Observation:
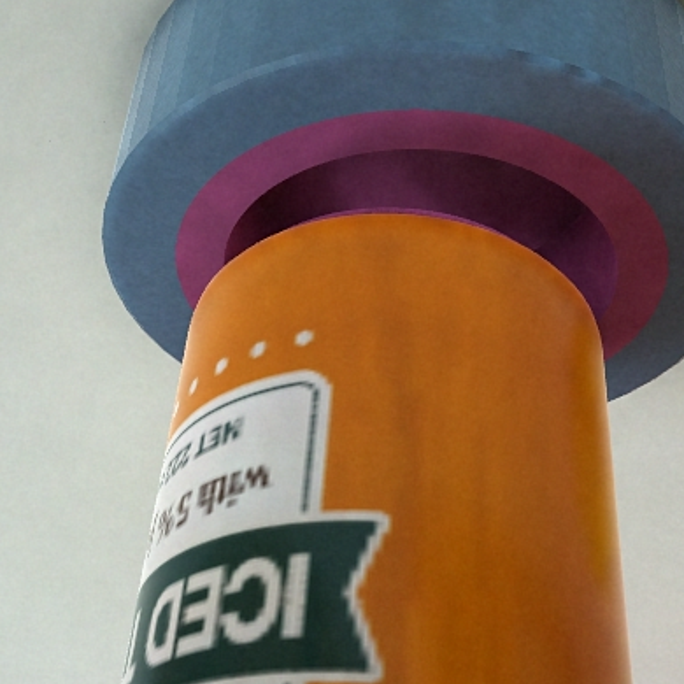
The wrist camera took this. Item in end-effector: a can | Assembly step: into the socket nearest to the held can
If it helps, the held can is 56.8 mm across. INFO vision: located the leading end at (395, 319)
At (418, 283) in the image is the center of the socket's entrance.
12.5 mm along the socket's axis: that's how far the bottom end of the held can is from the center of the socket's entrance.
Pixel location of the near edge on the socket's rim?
(424, 149)

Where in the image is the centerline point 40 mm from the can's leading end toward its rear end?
(382, 585)

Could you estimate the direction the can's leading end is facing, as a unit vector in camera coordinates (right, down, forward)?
[0.06, -0.77, 0.64]

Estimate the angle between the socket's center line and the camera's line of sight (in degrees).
53°

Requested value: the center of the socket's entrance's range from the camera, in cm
17.9 cm

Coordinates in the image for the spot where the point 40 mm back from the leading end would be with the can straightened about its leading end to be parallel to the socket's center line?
(385, 590)

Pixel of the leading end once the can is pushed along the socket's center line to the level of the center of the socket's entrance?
(398, 251)

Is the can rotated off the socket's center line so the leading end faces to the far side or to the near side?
Far side

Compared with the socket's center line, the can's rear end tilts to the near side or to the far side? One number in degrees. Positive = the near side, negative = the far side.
2

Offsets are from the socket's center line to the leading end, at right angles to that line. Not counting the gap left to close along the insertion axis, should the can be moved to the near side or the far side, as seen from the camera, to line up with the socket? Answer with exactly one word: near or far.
far

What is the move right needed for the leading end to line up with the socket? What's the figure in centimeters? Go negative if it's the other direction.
0.32
